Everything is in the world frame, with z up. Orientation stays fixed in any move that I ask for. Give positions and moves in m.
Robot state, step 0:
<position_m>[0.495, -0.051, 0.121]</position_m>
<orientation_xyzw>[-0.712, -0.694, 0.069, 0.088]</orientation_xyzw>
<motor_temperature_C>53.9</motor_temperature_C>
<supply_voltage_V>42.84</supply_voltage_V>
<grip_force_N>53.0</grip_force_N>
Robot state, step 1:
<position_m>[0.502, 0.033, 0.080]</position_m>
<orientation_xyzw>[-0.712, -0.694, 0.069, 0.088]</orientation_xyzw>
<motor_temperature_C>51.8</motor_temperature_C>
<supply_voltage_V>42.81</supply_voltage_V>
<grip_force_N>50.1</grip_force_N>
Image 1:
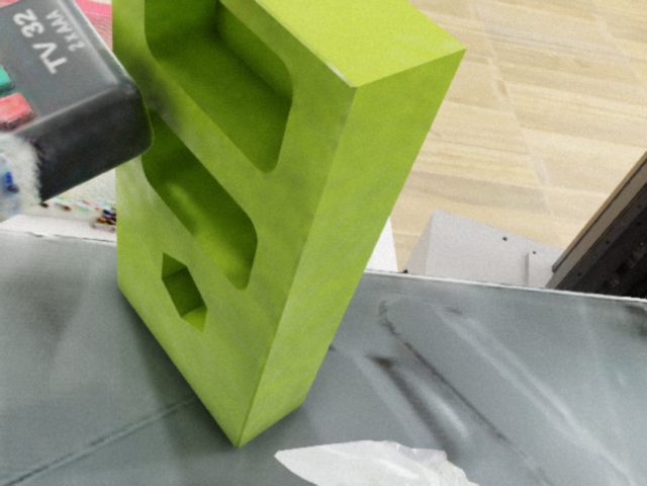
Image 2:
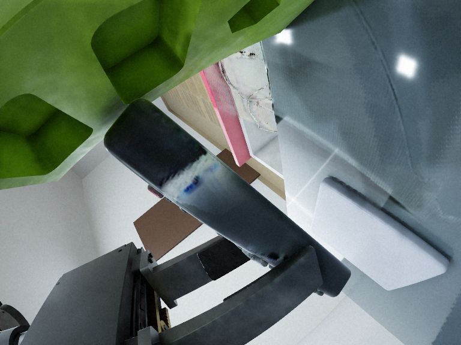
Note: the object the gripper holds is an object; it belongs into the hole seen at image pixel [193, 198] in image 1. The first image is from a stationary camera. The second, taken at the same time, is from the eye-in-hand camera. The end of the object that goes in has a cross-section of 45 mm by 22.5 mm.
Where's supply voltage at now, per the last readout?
42.81 V
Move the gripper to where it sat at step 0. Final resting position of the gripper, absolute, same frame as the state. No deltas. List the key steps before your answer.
Now at [0.502, 0.033, 0.080]
Move by [-0.007, -0.084, 0.041]
x: 0.502 - 0.007 = 0.495
y: 0.033 - 0.084 = -0.051
z: 0.080 + 0.041 = 0.121
=> [0.495, -0.051, 0.121]
